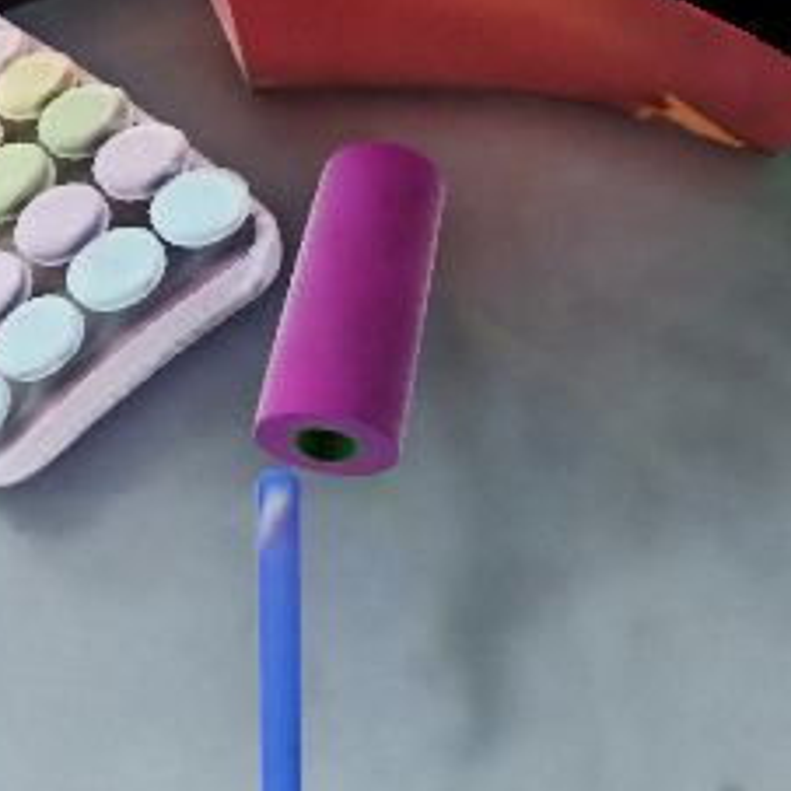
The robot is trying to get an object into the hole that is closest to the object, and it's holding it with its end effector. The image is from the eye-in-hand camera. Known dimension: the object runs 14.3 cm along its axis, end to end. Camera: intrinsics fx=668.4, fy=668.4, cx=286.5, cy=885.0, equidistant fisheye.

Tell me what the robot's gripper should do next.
Swing the object's rear end 11 degrees to the left and 8 degrees toward the viewer, pivoting on its leading end. Move the object 6 mm to the right and 3 mm away from the viewer. Then push it straight in.
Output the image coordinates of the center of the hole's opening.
(325, 446)
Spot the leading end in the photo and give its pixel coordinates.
(278, 470)
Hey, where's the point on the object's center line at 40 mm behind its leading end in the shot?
(281, 756)
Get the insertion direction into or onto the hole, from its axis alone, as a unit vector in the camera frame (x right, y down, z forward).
[0.18, -0.96, -0.21]
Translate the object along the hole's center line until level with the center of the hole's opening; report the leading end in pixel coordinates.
(287, 429)
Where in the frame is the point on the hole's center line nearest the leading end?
(317, 486)
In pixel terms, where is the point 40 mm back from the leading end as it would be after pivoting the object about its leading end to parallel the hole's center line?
(221, 755)
